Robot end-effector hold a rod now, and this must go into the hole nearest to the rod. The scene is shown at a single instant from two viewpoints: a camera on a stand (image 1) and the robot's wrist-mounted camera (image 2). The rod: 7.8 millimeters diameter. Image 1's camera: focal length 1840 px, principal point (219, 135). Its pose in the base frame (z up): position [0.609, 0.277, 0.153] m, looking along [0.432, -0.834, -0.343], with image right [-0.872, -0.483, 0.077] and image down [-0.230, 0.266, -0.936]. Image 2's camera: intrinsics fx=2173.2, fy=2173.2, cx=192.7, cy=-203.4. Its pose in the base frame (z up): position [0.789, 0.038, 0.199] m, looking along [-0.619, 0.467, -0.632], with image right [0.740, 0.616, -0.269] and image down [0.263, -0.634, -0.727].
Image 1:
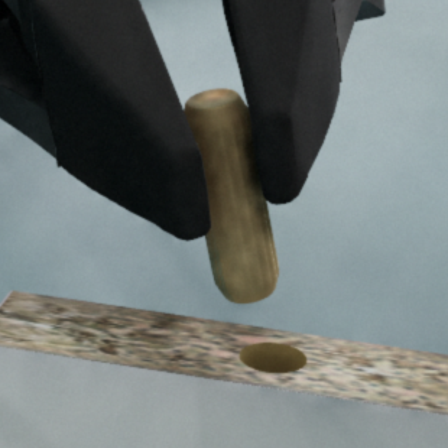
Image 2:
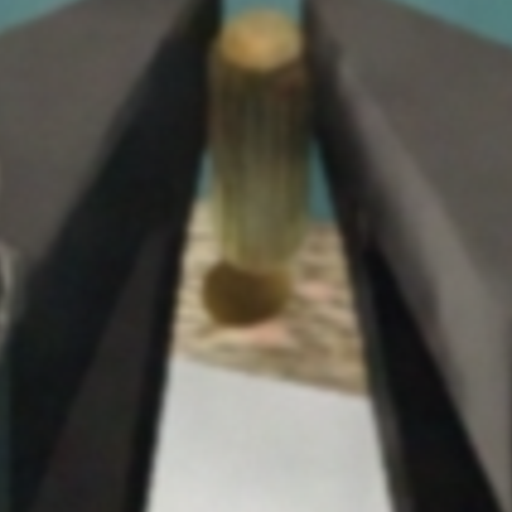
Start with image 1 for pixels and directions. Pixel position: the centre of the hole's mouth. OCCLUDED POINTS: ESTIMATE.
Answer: (273, 358)

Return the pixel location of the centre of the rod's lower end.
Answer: (250, 292)

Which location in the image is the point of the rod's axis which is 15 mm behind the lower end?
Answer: (227, 176)

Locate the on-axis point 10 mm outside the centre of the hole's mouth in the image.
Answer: (280, 281)

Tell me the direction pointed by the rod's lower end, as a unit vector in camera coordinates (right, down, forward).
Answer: [0.18, 0.91, 0.37]

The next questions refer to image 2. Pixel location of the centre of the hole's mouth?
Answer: (246, 288)

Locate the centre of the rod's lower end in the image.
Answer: (259, 243)

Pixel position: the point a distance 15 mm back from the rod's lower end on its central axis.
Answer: (260, 123)

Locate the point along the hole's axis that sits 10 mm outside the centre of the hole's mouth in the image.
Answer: (215, 215)

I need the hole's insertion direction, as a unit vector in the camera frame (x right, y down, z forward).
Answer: [0.27, 0.73, 0.63]

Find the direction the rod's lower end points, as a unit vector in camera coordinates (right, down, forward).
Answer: [0.01, 0.74, 0.67]

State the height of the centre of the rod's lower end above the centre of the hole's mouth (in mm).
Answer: 7.8

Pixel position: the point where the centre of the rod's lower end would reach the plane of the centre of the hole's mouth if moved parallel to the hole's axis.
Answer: (283, 300)

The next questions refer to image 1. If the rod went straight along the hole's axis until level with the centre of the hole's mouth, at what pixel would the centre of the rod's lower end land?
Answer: (244, 351)

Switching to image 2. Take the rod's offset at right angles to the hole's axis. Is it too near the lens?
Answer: Yes

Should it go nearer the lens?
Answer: No

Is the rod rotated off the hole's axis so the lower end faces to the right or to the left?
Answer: Left

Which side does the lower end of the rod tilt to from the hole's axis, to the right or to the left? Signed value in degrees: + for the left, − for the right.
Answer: 14

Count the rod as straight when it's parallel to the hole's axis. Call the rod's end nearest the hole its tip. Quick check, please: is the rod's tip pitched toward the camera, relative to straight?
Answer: No

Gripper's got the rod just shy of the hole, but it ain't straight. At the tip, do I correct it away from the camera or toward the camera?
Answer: Toward

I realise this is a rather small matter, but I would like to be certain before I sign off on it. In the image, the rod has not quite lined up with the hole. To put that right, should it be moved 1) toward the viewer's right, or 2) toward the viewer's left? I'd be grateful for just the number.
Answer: 2

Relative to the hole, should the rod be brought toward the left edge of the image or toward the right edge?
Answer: It should be brought toward the left edge.

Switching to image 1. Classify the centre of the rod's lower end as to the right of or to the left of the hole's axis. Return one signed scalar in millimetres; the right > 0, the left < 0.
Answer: -3.4

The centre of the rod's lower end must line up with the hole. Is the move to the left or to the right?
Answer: Right
